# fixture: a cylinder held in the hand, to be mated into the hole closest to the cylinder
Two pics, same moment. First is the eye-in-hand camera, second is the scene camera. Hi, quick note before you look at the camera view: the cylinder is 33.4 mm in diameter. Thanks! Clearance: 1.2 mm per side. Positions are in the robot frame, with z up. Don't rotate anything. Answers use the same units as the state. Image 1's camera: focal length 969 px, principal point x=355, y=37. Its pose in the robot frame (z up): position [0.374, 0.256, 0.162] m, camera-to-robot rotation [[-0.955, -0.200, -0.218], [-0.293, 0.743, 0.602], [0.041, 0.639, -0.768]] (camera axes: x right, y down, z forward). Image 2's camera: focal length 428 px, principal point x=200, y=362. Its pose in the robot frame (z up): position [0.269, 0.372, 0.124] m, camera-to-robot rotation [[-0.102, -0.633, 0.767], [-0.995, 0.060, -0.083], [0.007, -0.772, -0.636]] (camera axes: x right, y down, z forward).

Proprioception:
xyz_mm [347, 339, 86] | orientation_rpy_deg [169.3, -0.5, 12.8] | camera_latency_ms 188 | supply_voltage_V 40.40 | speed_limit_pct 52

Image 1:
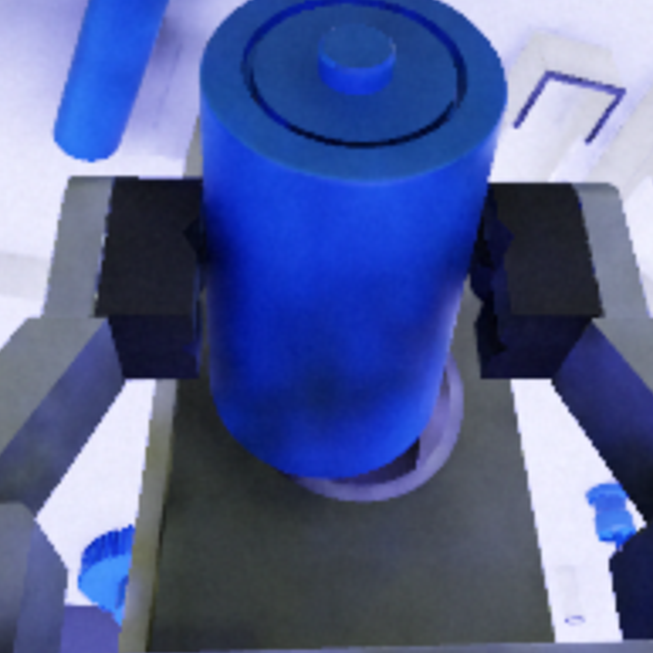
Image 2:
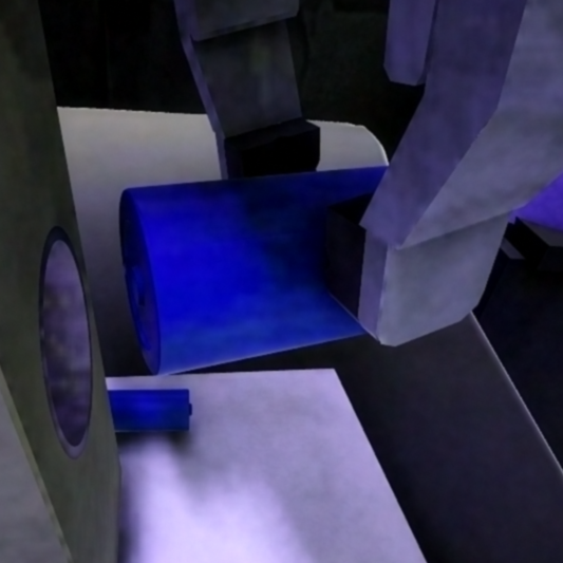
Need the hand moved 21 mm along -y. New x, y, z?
[347, 318, 86]
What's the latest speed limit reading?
52%
